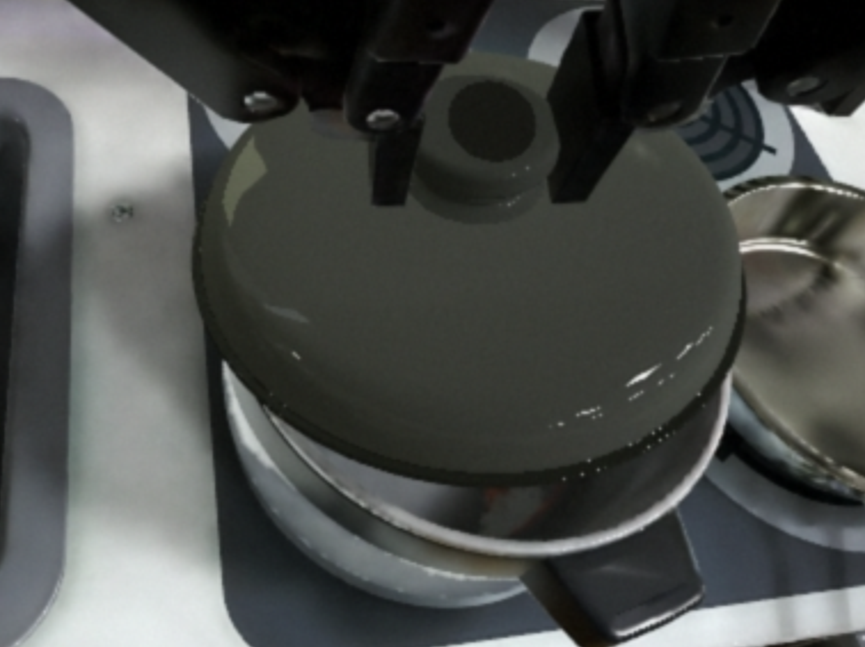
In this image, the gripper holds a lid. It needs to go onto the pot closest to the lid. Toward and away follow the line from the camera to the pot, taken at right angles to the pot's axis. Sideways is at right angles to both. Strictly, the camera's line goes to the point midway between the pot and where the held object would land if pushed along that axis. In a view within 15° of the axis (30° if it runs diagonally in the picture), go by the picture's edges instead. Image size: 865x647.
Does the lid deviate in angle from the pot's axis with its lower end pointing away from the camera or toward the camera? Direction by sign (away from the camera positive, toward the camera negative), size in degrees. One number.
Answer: -1

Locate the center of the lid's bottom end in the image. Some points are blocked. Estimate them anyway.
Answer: (461, 242)

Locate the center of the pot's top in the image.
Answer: (487, 289)

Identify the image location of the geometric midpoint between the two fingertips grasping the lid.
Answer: (472, 162)

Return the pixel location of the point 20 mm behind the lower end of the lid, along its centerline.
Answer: (472, 177)

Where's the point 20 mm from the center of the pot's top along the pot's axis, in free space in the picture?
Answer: (517, 241)

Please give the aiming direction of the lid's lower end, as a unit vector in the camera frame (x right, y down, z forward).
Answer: [0.00, 0.66, 0.75]

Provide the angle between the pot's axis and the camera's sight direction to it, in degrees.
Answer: 38°

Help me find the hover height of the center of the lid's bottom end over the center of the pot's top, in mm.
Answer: 14.1 mm

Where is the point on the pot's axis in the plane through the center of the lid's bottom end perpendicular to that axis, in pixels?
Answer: (508, 256)

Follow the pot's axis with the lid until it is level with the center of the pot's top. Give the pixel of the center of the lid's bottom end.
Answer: (444, 276)
